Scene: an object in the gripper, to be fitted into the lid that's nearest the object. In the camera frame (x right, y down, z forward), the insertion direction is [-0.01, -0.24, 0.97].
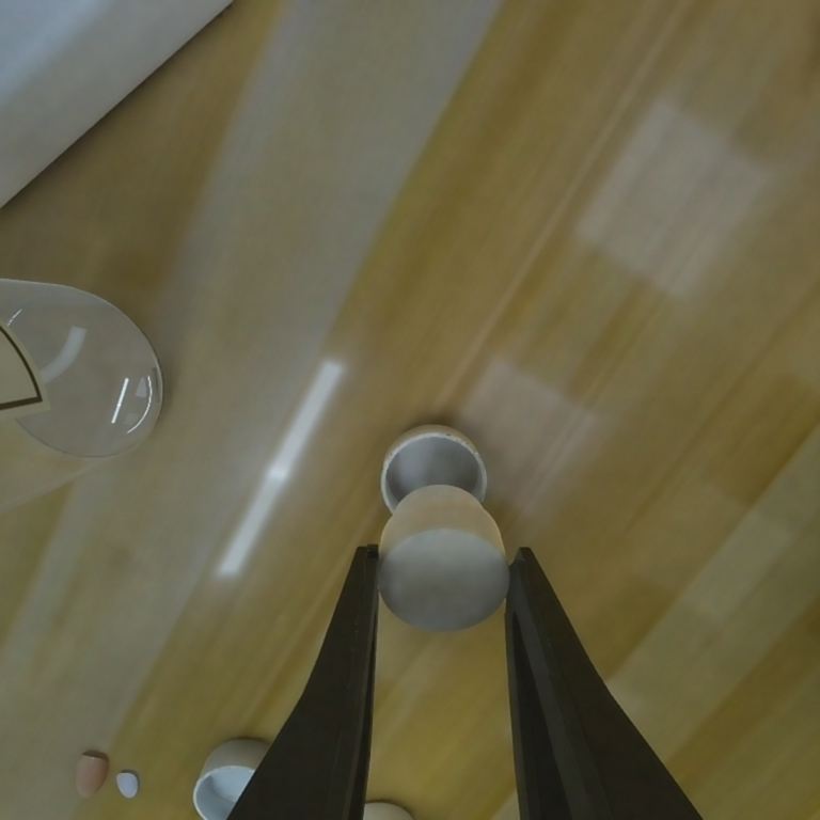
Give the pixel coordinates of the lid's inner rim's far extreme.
x=440, y=528

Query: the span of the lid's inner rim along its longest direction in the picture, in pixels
98 px

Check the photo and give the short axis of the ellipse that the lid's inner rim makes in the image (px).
90 px

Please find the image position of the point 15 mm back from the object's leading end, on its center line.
x=441, y=560

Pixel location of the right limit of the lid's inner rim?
x=482, y=476

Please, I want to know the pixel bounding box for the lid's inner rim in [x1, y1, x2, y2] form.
[385, 437, 482, 527]

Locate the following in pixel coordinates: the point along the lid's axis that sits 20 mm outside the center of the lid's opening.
x=438, y=513

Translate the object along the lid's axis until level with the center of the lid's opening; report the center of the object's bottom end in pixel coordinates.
x=437, y=512

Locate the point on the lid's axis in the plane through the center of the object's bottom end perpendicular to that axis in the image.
x=435, y=495

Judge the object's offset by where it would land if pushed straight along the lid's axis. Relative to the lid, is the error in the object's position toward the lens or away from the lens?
Away from the lens

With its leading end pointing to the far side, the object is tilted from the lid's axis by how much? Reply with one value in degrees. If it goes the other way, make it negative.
-8

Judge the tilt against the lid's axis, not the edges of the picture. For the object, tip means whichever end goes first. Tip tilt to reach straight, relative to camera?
8° away from the camera.
